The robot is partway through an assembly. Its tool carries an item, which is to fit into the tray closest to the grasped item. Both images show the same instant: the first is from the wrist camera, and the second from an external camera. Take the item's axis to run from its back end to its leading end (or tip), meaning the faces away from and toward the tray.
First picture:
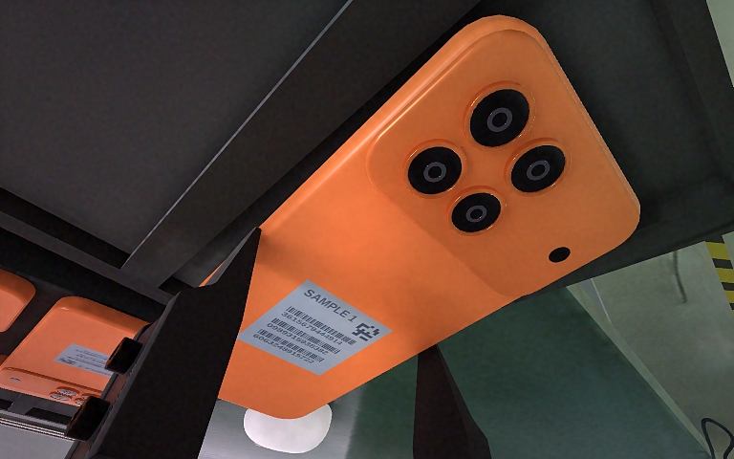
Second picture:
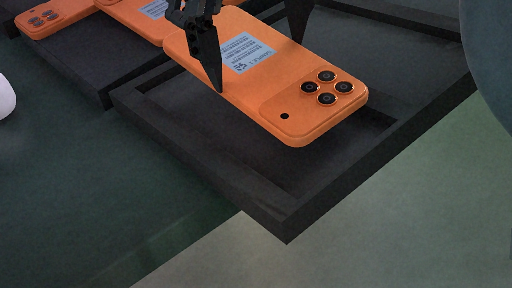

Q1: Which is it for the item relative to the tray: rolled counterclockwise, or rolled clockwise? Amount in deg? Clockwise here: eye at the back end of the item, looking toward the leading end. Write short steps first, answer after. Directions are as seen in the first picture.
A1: Across its leading end, its midline runs from (259, 224) to (422, 329)
Matched to the tray, that would run from (260, 223) to (421, 330)
So it's rolled about 1° counterclockwise
Answer: 1° counterclockwise
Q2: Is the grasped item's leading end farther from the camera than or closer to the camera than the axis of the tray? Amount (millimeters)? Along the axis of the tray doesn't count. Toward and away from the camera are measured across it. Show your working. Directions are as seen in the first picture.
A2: The first picture: leading end at (353, 285), tray at (371, 251)
The second picture: leading end at (259, 72), tray at (251, 104)
Let g be the gap along the axis, d the offset away from the first picture's camera, and s the offset to the right in the first picture
s ≈ -5.3 mm
In the first picture it looks 12.1 mm out along the axis: 0.77 g + 0.64 d + 0.02 s = 12.1
In the second picture it looks 12.0 mm across the axis (right is positive): -0.95 d - 0.31 s = 12.0
Solving: g = 24.9 mm, d = -10.9 mm
Answer: 10.9 mm closer
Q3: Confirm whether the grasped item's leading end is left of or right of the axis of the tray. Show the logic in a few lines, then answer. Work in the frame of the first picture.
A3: Leading end at (353, 285), tray at (371, 251)
Gap along the axis ≈ 25.1 mm
Pushed straight in, it lands at (360, 232)
Its miss has a component of 13.1 px left
Scale that way ≈ 2.47 px/mm
Offset = 13.1 / 2.47 = 5.3 mm
Answer: Left
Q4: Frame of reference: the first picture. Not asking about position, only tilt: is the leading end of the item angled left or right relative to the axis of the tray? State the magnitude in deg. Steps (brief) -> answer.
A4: Leading end at (353, 285)
10 mm back along its center line: (353, 308)
If it were straight, that would be at (349, 310)
The difference has a component of 3.9 px right
At about 3.1 px/mm, that's 3.9 / 3.1 = 1.3 mm
Its back end leans asin(1.3 / 10) = 7° that way, so its leading end points left
Answer: 7° left
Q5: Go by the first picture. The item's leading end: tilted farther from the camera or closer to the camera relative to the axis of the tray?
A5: Farther
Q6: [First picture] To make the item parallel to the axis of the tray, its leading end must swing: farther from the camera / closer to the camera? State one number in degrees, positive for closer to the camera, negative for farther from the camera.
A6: 9
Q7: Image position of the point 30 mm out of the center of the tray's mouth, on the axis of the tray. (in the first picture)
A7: (364, 315)
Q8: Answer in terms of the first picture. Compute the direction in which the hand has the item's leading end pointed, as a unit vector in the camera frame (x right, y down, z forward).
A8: [-0.05, -0.62, 0.78]
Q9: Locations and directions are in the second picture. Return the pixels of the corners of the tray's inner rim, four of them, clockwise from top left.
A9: (132, 89), (220, 41), (402, 123), (297, 200)
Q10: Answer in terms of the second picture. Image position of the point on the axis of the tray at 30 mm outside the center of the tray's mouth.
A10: (243, 72)
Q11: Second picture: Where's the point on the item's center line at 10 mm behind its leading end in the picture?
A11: (258, 62)
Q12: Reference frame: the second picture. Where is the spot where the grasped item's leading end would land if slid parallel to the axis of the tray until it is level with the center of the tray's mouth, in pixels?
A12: (265, 99)
